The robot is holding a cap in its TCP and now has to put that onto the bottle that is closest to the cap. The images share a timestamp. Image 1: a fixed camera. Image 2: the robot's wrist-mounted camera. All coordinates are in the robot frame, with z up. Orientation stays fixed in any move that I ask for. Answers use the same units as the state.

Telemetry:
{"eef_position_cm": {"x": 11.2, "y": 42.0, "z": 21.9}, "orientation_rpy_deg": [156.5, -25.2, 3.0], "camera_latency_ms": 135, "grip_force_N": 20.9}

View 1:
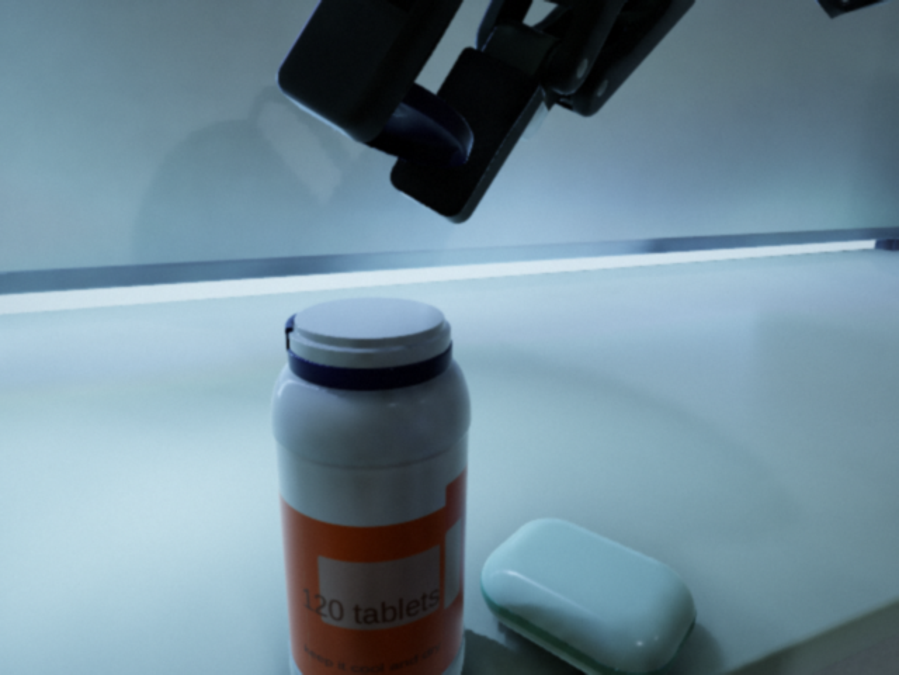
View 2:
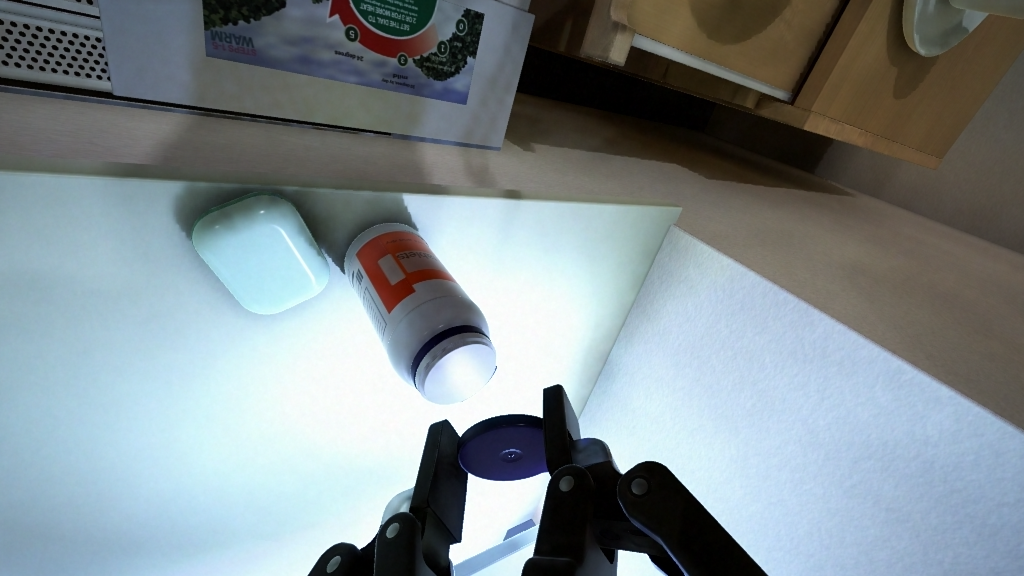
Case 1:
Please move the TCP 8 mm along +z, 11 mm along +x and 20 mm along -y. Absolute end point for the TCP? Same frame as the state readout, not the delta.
{"x": 12.3, "y": 40.0, "z": 22.7}
